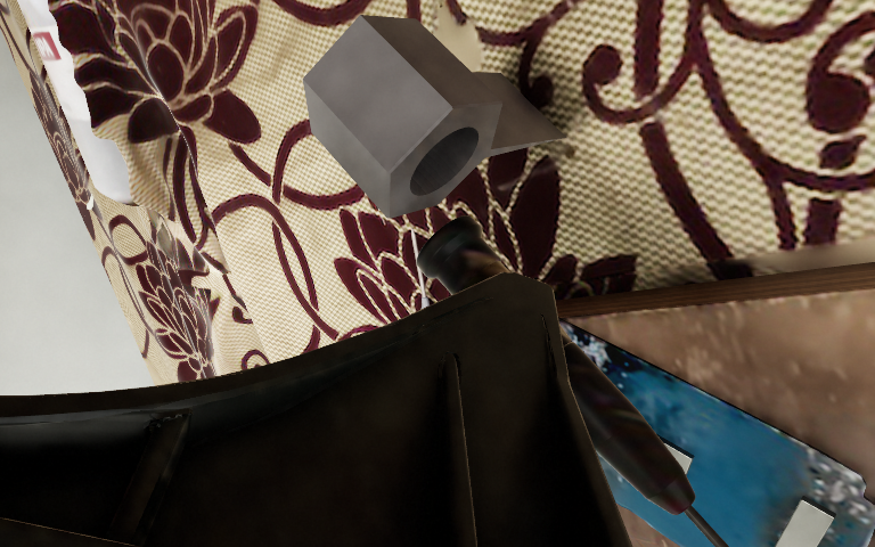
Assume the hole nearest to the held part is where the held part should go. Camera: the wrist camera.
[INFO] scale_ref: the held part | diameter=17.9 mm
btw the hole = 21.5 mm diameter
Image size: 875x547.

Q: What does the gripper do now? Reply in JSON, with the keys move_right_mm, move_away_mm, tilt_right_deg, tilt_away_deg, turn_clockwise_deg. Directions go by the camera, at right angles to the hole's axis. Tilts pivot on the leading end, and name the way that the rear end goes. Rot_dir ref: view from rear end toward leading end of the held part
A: {"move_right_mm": 13.0, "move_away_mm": -3.6, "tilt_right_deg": 0, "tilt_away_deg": 0, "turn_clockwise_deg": 0}
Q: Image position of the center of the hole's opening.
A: [444, 162]
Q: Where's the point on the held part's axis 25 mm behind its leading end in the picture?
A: [512, 316]
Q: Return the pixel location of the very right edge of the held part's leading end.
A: [470, 215]
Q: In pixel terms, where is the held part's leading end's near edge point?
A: [433, 232]
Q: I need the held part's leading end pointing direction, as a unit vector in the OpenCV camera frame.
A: [-0.64, -0.72, 0.28]
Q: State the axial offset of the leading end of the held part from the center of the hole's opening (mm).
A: 13.0
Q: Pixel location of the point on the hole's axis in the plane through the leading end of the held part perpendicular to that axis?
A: [480, 199]
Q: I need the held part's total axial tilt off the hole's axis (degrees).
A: 0
